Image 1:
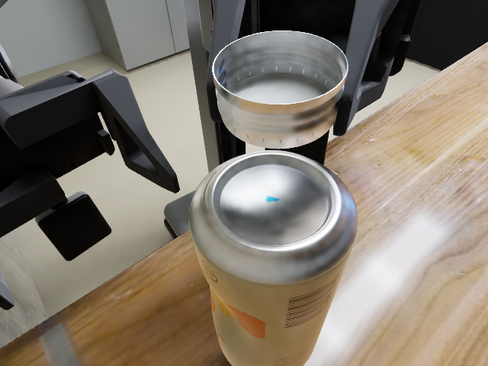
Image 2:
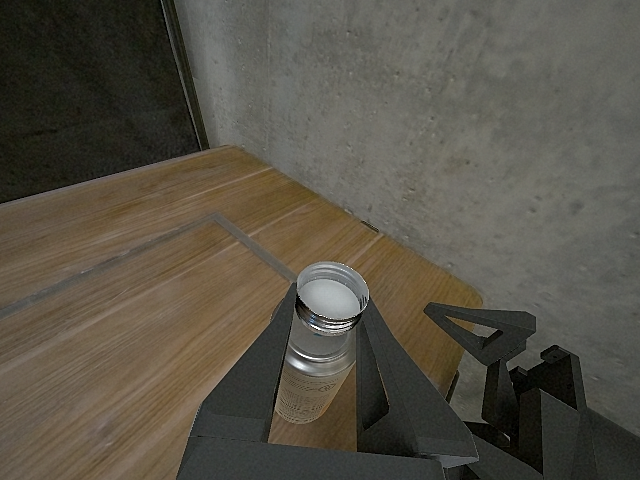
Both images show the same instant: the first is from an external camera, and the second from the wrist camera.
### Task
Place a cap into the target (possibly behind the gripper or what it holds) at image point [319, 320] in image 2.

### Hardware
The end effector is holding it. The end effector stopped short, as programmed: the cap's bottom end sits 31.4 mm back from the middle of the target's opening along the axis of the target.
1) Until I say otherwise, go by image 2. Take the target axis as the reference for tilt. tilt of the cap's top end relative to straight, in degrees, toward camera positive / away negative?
-5°
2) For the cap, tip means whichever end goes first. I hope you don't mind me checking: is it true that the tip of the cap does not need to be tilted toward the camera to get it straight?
Yes
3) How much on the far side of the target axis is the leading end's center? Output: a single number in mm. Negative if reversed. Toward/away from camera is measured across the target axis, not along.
-8
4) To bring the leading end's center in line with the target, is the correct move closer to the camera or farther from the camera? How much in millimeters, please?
Farther, 8 mm
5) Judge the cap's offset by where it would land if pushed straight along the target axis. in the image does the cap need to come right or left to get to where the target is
left
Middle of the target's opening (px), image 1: (272, 193)
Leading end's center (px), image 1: (278, 110)
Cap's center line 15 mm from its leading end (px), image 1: (278, 69)
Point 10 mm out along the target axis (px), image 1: (273, 174)
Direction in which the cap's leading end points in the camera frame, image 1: [0.06, 0.63, 0.77]
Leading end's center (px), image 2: (327, 306)
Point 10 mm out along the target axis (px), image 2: (321, 313)
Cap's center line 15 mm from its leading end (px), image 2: (332, 289)
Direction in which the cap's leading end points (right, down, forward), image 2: [-0.16, 0.77, 0.62]
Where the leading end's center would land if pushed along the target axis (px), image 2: (319, 332)
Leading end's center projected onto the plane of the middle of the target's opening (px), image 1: (274, 177)
